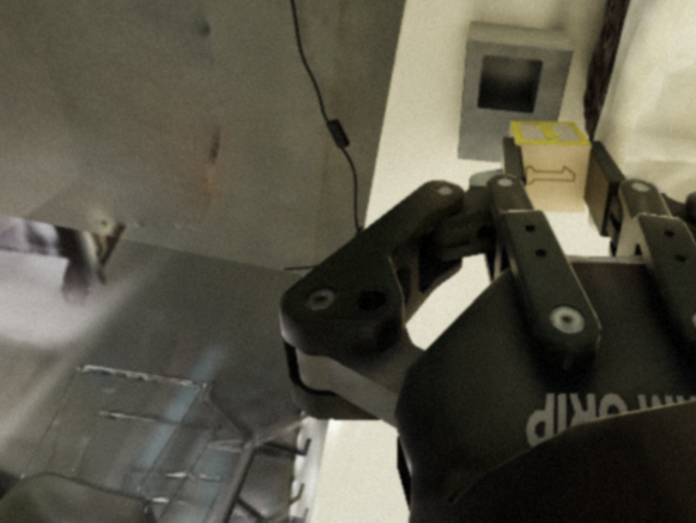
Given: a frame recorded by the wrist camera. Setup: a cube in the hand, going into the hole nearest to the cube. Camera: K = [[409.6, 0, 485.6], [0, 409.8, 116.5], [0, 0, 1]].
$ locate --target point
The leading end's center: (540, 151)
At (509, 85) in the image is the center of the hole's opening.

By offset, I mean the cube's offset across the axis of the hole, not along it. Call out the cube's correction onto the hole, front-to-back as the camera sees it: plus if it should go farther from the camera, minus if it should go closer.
-18.1 mm
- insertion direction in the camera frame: [0.03, -0.51, 0.86]

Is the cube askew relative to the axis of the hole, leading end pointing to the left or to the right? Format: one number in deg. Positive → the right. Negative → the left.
-3
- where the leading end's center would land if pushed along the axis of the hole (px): (534, 112)
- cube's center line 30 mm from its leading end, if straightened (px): (547, 194)

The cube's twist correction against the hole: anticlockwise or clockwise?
The twist correction is clockwise.

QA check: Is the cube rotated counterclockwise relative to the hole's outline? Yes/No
Yes
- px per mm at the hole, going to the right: 1.9
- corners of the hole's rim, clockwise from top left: (482, 54), (543, 60), (533, 113), (477, 107)

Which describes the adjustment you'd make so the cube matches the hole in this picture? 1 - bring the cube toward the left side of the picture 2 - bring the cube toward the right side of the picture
1

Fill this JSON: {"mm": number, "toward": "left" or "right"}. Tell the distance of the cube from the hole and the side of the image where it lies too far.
{"mm": 12.2, "toward": "right"}

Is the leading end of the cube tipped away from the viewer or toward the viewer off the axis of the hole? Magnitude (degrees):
away, 14°

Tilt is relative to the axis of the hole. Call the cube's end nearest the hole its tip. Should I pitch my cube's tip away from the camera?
No.
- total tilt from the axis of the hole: 14°
